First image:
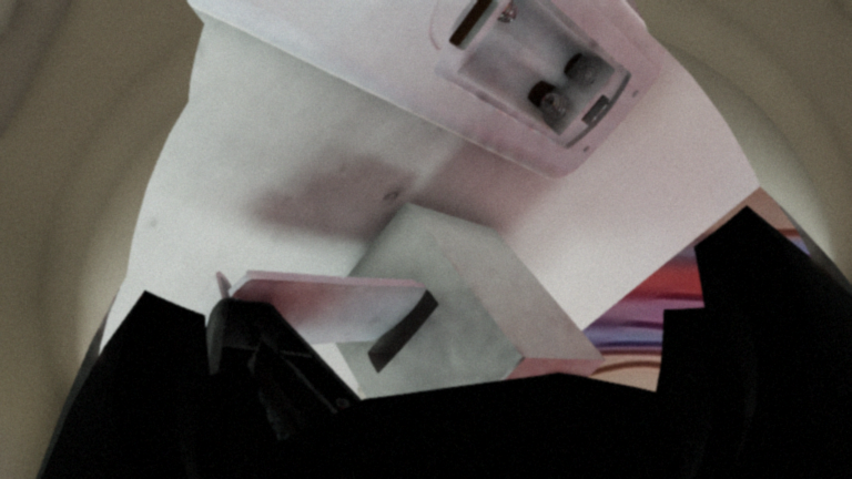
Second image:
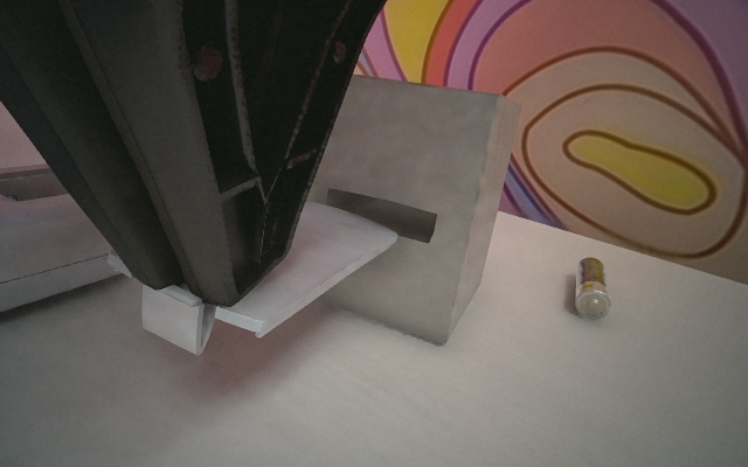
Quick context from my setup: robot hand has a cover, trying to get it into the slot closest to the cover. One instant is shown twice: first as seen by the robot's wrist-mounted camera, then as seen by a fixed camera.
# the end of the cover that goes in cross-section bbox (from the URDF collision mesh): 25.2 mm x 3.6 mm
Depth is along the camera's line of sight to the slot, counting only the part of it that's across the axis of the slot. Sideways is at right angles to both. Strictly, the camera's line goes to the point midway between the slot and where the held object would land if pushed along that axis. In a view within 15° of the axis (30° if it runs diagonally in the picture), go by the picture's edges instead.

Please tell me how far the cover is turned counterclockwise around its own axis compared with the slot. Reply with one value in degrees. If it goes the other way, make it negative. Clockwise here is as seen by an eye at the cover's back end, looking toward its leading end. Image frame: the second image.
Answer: -6
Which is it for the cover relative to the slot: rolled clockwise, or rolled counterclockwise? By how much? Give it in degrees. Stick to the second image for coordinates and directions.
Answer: Clockwise, 6°
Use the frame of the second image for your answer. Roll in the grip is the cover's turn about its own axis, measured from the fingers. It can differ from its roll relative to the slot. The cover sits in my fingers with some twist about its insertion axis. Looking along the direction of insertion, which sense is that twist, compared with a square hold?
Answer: Clockwise
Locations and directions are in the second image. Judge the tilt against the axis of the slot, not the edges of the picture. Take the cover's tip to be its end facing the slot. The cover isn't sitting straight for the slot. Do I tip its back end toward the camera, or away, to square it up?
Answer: Away
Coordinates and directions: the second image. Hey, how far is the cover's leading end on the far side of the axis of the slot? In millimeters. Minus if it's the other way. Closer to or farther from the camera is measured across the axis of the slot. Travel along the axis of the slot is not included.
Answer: +5.6
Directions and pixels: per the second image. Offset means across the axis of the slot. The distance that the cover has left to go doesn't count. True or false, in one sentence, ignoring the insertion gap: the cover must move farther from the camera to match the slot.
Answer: False, it must not move farther from the camera.
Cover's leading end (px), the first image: (404, 312)
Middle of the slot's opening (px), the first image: (401, 330)
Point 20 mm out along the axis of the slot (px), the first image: (352, 327)
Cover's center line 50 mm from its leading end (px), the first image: (260, 311)
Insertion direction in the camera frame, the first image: [0.62, 0.15, 0.77]
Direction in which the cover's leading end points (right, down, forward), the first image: [0.63, 0.09, 0.77]
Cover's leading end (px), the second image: (355, 219)
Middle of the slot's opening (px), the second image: (378, 214)
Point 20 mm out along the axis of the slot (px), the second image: (342, 230)
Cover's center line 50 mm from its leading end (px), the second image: (232, 270)
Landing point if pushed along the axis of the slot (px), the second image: (358, 218)
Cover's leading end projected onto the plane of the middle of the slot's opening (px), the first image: (408, 312)
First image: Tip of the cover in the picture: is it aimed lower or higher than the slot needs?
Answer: higher
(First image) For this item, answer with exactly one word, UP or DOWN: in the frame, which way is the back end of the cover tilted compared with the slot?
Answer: DOWN
